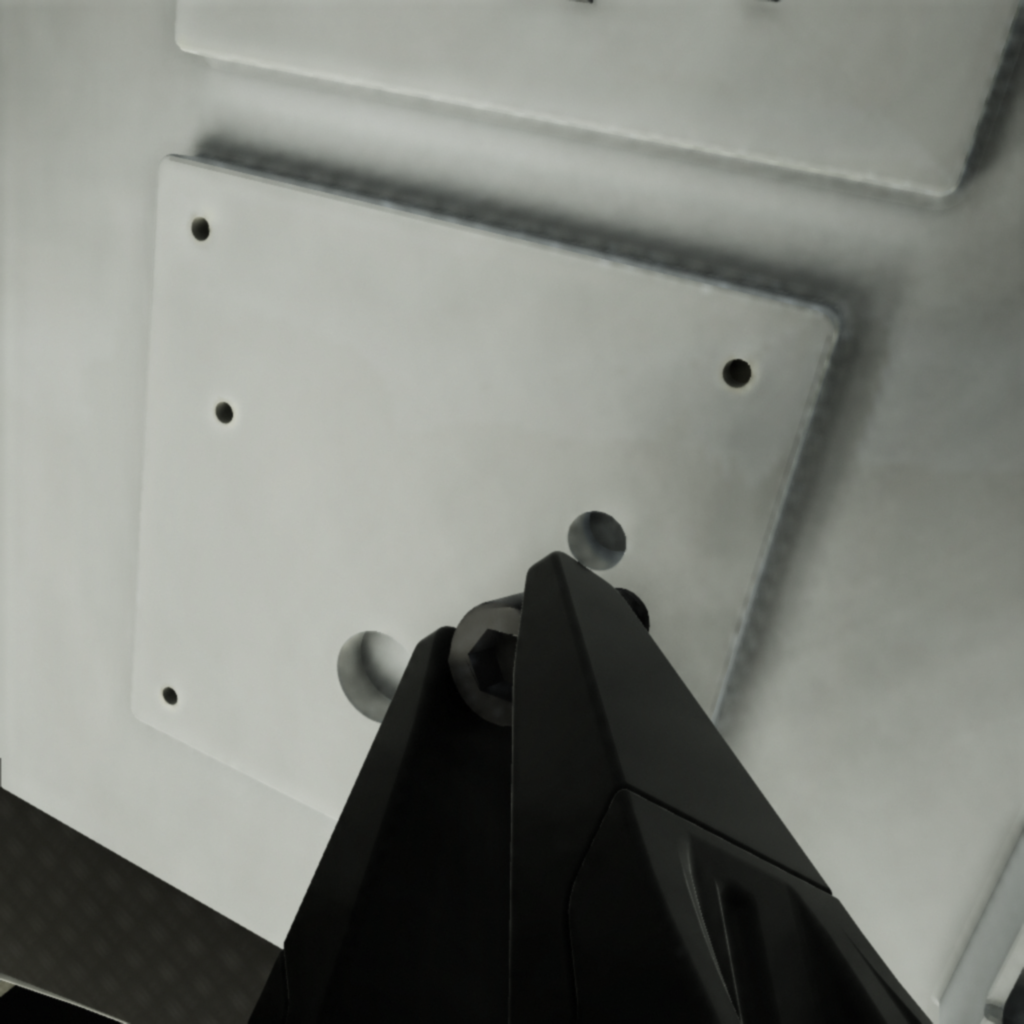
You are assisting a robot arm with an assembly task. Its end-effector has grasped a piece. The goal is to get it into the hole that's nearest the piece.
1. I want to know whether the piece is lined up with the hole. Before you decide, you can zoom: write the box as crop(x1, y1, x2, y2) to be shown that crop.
crop(510, 420, 820, 730)
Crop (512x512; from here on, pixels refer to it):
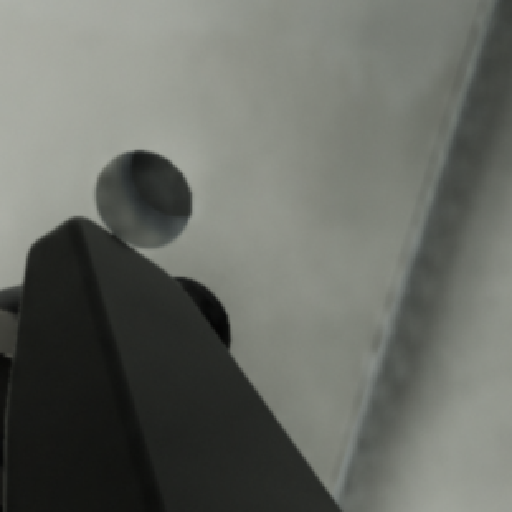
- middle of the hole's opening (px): [142, 200]
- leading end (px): [182, 329]
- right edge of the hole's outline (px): [191, 206]
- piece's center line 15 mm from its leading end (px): [86, 365]
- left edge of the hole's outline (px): [95, 193]
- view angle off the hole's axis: 26°

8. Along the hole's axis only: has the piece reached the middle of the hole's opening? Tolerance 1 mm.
no
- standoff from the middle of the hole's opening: 18 mm
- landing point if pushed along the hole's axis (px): [247, 254]
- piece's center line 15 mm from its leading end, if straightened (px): [113, 407]
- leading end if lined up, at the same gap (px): [65, 266]

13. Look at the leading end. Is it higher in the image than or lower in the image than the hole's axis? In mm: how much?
4 mm lower

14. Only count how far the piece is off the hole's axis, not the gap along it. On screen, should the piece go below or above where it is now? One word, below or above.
above

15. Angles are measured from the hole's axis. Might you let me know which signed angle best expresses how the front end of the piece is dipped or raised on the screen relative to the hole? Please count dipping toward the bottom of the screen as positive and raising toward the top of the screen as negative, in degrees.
+10°
